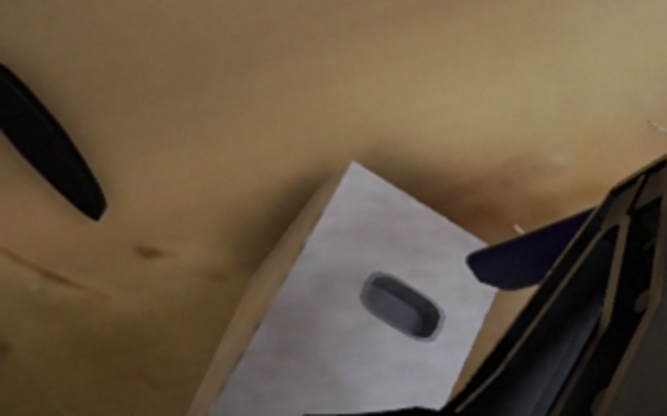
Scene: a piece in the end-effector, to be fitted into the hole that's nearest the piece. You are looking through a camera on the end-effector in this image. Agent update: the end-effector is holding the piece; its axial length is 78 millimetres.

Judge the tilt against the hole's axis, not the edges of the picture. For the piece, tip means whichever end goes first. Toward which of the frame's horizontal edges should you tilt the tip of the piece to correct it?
Toward the bottom edge
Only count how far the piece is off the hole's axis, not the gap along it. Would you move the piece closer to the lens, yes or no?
Yes
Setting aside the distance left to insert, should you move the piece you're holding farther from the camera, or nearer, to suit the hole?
Nearer
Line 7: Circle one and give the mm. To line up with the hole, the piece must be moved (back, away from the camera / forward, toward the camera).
Forward, toward the camera, 2.8 mm
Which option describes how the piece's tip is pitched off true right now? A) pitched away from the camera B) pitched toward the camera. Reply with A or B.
B
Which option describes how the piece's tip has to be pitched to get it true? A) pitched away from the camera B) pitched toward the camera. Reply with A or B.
A
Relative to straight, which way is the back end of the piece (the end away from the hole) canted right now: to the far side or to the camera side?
Far side
